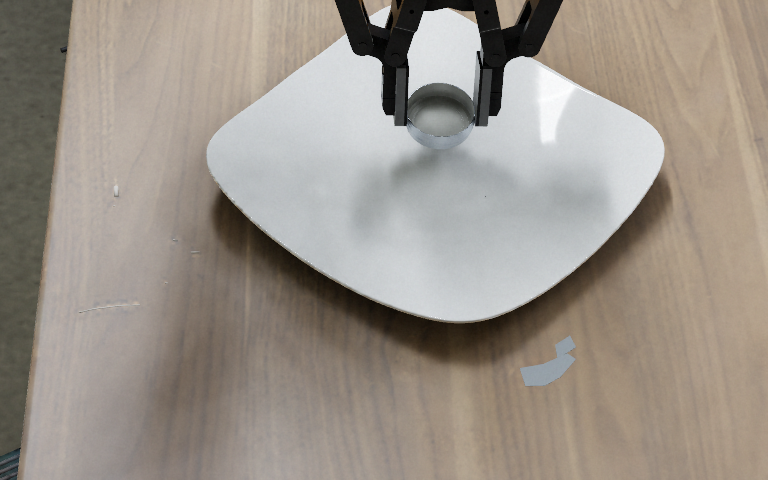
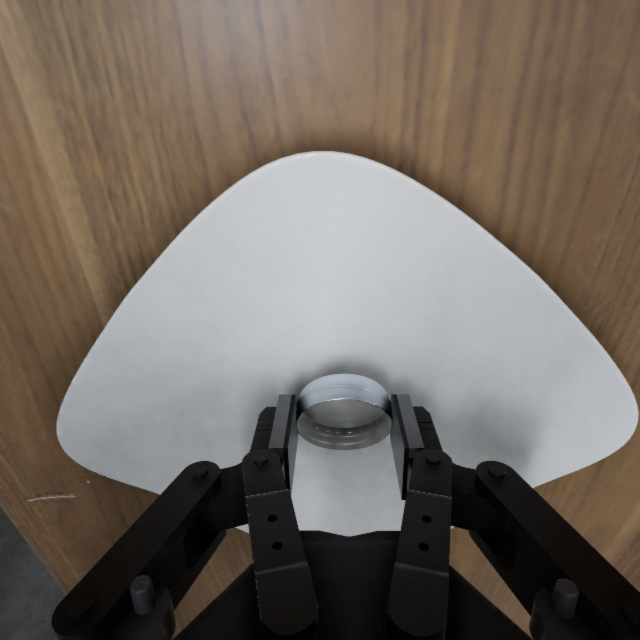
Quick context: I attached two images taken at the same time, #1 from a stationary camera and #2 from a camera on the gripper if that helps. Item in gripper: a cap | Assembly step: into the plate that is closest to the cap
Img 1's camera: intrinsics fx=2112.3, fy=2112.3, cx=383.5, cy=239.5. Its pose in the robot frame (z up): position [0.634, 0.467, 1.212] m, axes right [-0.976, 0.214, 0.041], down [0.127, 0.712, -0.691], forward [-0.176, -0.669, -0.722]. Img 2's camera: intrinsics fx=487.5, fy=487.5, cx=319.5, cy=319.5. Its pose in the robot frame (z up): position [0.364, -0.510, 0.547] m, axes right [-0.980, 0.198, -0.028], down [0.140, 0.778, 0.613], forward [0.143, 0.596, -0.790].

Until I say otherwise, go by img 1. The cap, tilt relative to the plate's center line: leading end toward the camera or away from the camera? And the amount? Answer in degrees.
Away, 9°
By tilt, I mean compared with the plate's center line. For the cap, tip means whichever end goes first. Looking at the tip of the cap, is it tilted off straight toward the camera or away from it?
Away
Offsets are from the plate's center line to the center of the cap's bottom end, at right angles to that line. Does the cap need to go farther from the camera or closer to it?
Closer to the camera, by 20.9 mm.
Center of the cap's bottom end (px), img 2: (343, 399)
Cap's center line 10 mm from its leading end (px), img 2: (343, 420)
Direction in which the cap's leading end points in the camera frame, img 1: [-0.05, 0.57, 0.82]
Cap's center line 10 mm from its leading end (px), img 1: (440, 112)
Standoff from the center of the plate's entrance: 7.2 mm
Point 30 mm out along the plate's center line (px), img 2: (341, 476)
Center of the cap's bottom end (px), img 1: (438, 124)
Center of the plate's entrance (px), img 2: (340, 419)
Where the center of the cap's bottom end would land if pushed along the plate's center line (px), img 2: (343, 386)
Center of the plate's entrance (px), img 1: (438, 159)
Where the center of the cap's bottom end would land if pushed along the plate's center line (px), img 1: (438, 133)
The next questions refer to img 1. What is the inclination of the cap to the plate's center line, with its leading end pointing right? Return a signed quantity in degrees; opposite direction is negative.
-1
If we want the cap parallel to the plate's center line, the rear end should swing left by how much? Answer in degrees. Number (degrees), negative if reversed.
1
